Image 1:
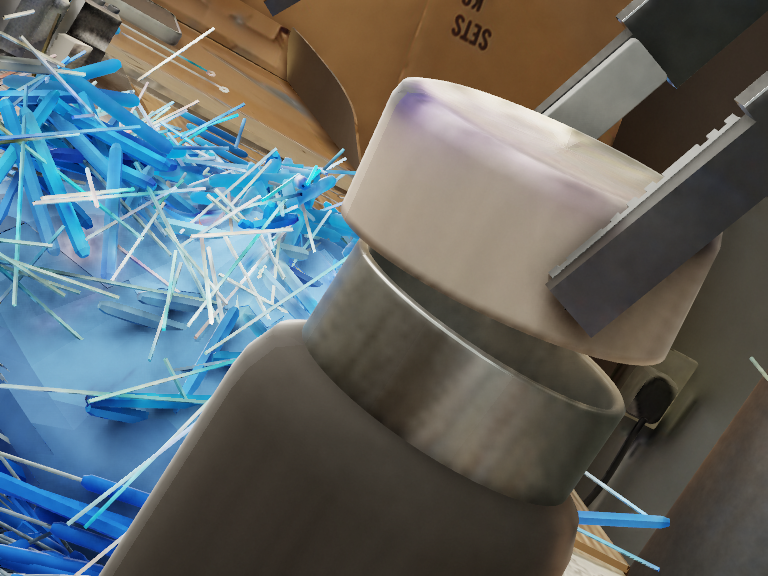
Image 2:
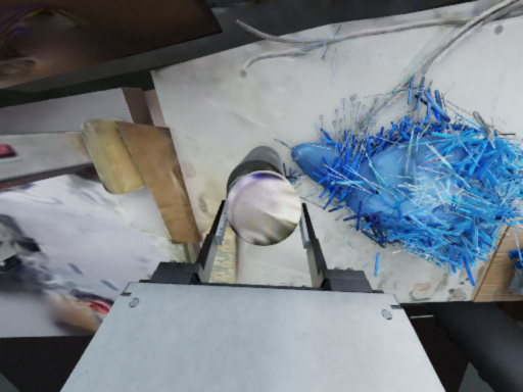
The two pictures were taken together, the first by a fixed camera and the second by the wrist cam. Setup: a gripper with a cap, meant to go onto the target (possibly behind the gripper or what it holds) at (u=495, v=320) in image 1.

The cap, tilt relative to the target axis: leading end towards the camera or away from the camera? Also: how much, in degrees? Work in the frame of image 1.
away, 2.1 degrees

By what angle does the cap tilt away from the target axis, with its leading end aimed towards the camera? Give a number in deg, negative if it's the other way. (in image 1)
-2.1

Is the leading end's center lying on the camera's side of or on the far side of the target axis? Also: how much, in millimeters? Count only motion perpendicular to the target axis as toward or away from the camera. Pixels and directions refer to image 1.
far side, 10.7 mm

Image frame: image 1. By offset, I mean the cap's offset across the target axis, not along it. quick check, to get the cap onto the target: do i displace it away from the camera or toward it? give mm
toward the camera, 10.7 mm

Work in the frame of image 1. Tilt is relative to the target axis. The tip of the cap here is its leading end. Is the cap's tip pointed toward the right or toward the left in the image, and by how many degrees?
Toward the right, 7.8°

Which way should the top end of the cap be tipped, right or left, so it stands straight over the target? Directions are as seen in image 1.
It should be tipped right.
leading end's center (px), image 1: (503, 278)
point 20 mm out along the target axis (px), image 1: (553, 232)
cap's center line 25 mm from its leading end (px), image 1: (559, 161)
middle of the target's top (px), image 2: (253, 200)
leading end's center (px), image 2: (263, 203)
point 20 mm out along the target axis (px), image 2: (251, 208)
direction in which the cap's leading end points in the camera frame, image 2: [0.05, -0.22, 0.97]
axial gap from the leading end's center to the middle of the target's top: 5.6 mm
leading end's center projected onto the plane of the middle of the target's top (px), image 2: (264, 201)
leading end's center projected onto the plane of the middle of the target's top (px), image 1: (487, 302)
